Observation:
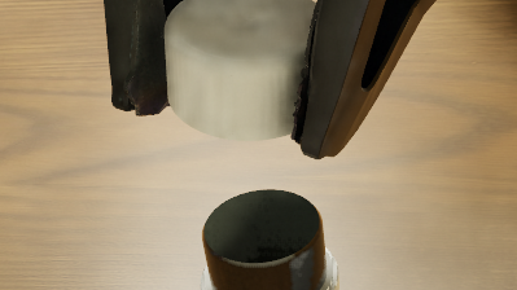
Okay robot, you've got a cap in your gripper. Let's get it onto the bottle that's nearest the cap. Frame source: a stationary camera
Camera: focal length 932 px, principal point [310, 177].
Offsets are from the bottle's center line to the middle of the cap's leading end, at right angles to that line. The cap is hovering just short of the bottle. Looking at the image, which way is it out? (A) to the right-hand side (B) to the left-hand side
A
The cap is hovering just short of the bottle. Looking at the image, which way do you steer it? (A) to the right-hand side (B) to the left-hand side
B
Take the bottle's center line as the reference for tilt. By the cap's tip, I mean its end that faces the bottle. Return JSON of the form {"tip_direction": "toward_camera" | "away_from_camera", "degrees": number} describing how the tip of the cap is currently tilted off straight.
{"tip_direction": "away_from_camera", "degrees": 4}
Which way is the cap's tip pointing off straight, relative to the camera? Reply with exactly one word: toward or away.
away
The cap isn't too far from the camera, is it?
Yes, it is.
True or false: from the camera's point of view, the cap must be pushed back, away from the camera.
False
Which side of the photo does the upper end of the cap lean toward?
The right.
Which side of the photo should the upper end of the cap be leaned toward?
The left.
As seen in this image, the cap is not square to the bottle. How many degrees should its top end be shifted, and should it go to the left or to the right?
6 degrees, to the left
